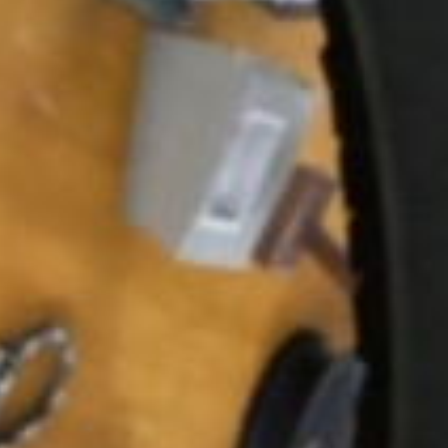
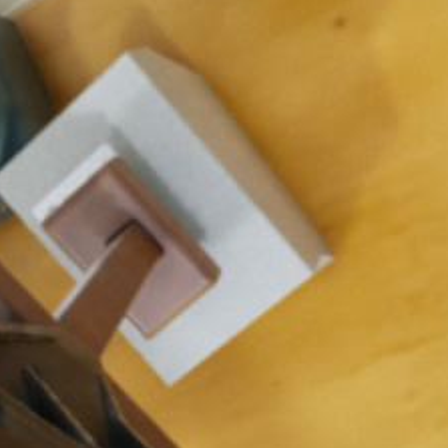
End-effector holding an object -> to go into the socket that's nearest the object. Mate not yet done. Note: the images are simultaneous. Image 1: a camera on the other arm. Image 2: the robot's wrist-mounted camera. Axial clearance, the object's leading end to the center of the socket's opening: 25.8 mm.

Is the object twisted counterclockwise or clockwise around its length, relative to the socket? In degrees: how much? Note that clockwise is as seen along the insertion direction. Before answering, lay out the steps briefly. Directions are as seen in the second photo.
Across its leading end, its midline runs from (82, 185) to (188, 301)
Matched to the socket, that would run from (83, 184) to (188, 301)
So it's rolled about 1° counterclockwise
=> 1° counterclockwise
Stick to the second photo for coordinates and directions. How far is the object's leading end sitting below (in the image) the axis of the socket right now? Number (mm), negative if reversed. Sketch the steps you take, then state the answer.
Leading end at (136, 243), socket at (124, 242)
Gap along the axis ≈ 25.8 mm
Pushed straight in, it lands at (155, 227)
Its miss has a component of 17.0 px toward the top of the picture
Scale that way ≈ 2.65 px/mm
Offset = 17.0 / 2.65 = 6.4 mm
=> -6.4
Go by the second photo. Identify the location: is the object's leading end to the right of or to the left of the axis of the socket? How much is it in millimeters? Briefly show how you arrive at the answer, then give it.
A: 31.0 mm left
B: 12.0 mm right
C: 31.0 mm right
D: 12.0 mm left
Leading end at (136, 243), socket at (124, 242)
Gap along the axis ≈ 25.8 mm
Pushed straight in, it lands at (155, 227)
Its miss has a component of 31.5 px right
Scale that way ≈ 2.63 px/mm
Offset = 31.5 / 2.63 = 12.0 mm
=> B
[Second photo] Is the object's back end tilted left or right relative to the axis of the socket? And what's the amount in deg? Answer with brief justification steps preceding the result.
Leading end at (136, 243)
50 mm back along its center line: (103, 284)
If it were straight, that would be at (90, 284)
The difference has a component of 13.7 px right
At about 3.26 px/mm, that's 13.7 / 3.26 = 4.2 mm
Its back end leans asin(4.2 / 50) = 5° that way, so its leading end points left
=> 5° right
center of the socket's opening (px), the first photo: (244, 172)
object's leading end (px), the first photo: (285, 210)
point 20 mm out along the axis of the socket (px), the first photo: (269, 195)
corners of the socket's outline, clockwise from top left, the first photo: (248, 118), (281, 126), (238, 223), (205, 218)
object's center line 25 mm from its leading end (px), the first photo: (317, 243)
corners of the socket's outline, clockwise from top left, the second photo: (42, 215), (108, 155), (207, 271), (140, 326)
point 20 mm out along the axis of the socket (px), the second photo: (108, 256)
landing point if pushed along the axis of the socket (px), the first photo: (253, 180)
